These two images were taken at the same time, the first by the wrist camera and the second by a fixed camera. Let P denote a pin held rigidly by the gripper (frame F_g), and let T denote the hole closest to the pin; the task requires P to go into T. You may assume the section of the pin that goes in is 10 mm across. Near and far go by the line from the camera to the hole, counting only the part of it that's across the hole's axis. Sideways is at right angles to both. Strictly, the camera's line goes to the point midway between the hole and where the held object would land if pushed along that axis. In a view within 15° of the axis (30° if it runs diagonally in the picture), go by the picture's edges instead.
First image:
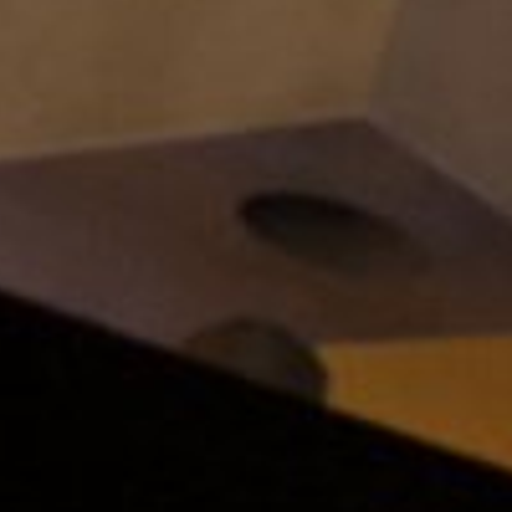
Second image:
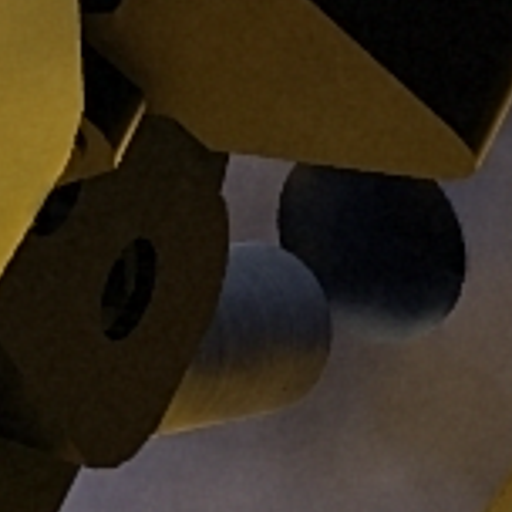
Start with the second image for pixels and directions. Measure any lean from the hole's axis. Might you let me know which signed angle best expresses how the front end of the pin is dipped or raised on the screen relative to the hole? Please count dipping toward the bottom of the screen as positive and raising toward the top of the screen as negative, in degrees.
+11°

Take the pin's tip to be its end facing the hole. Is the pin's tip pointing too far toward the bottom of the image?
Yes

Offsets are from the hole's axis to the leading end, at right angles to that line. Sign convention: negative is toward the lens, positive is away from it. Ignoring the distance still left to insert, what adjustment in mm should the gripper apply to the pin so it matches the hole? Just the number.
-3.6

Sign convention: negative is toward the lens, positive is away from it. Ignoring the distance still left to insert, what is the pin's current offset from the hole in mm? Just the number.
3.6

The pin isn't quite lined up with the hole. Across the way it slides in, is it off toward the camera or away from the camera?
away

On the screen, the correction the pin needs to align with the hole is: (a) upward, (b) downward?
(a) upward

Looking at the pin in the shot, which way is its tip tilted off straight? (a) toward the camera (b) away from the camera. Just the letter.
b

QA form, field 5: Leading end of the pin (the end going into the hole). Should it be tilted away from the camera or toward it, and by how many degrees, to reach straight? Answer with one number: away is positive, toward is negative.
-11°
